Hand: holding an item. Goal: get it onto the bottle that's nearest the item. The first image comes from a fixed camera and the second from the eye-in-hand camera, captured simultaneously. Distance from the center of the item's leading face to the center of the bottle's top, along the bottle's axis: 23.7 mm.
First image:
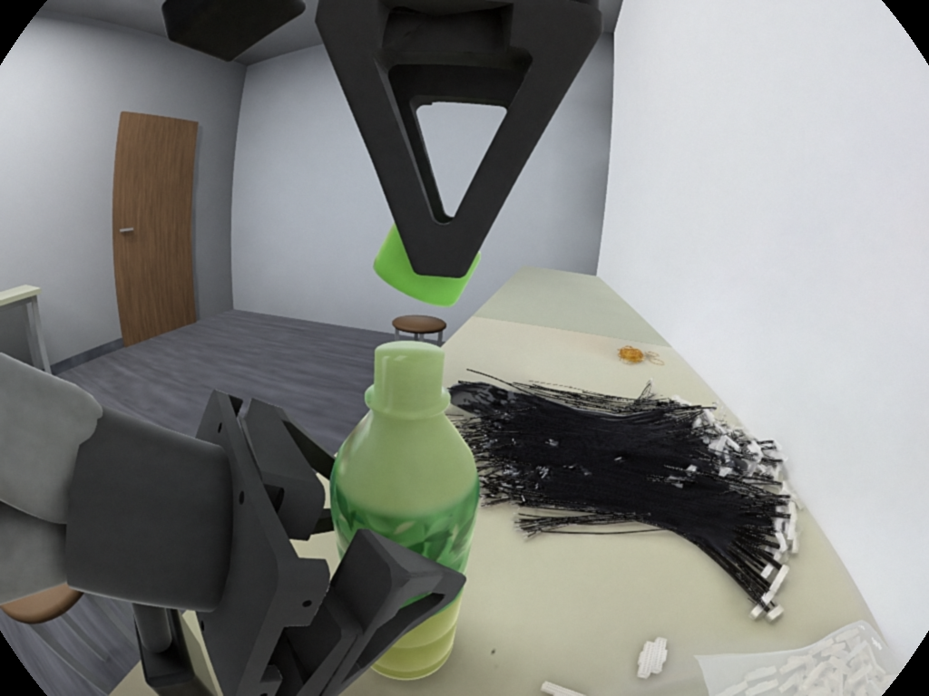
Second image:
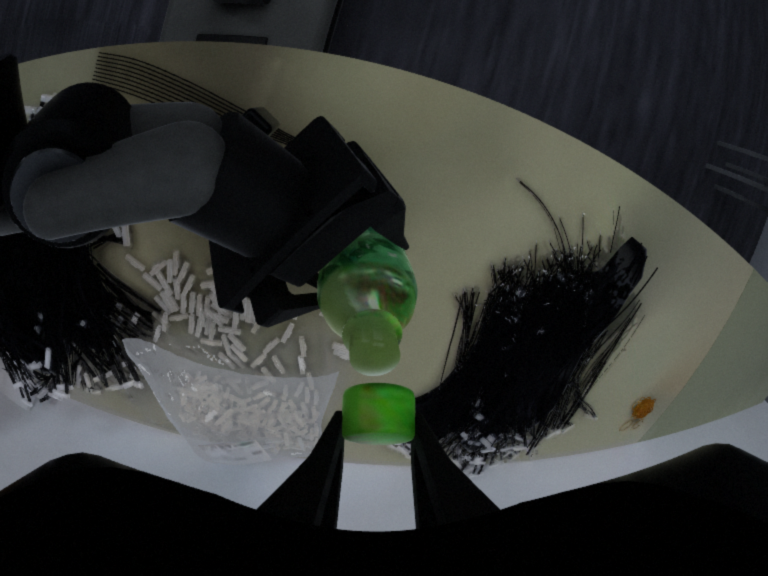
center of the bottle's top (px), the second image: (375, 357)
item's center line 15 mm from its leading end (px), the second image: (378, 429)
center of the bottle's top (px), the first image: (409, 351)
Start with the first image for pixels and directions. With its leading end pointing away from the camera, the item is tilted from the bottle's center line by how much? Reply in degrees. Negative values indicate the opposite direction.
+8.3
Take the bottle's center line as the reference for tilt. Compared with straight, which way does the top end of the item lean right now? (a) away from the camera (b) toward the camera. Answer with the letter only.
b
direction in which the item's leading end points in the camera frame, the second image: [0.01, -0.79, 0.61]
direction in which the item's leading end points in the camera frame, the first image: [-0.47, 0.81, 0.36]
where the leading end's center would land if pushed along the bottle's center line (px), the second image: (374, 358)
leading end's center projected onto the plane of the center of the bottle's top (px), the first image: (411, 351)
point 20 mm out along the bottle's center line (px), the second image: (378, 388)
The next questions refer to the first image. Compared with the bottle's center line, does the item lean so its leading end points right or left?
left
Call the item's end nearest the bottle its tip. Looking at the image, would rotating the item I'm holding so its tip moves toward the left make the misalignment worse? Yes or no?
Yes
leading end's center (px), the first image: (414, 283)
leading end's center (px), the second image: (378, 395)
